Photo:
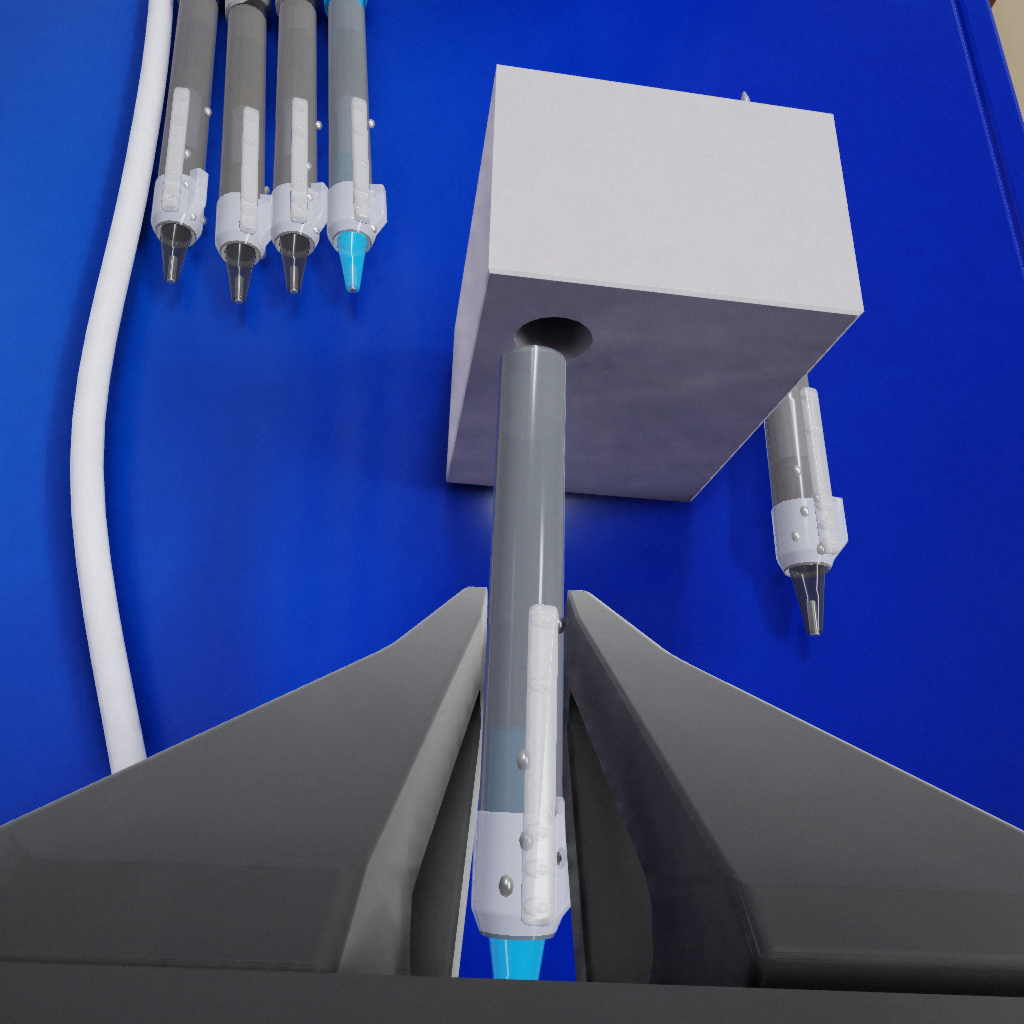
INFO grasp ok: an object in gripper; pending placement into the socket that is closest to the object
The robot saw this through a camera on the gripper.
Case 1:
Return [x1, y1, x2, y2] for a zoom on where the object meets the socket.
[340, 280, 720, 660]
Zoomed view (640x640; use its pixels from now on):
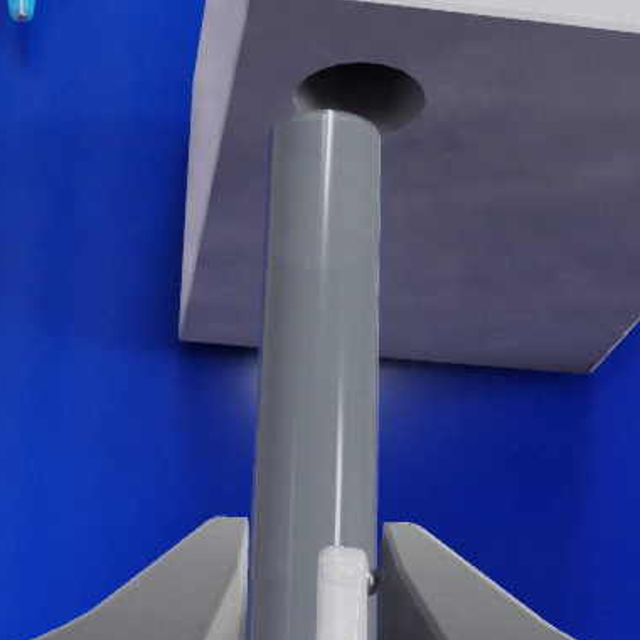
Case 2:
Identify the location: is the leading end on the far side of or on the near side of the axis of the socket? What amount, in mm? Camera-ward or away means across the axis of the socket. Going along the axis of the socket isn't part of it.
Far side, 0.5 mm
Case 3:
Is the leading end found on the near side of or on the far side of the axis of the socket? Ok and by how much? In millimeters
Far side, 0.5 mm
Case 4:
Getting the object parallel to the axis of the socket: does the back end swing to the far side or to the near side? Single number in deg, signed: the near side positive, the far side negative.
4
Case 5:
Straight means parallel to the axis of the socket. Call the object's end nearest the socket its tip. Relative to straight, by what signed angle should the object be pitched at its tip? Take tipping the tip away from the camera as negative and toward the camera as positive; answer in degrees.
-4°
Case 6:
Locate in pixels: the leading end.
[324, 137]
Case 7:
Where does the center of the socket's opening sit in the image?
[359, 101]
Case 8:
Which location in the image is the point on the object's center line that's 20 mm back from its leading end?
[319, 349]
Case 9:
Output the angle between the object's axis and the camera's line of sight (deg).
62°
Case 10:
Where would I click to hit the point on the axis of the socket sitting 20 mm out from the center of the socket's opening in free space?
[358, 304]
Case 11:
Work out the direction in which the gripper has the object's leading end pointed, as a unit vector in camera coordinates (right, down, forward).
[0.03, -0.95, 0.31]
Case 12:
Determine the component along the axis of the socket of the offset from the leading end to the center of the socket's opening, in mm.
3.4 mm
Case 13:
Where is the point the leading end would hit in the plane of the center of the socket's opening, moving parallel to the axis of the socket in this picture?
[325, 104]
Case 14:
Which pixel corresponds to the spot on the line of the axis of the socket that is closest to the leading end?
[359, 134]
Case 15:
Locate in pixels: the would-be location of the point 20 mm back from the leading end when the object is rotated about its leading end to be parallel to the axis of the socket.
[321, 343]
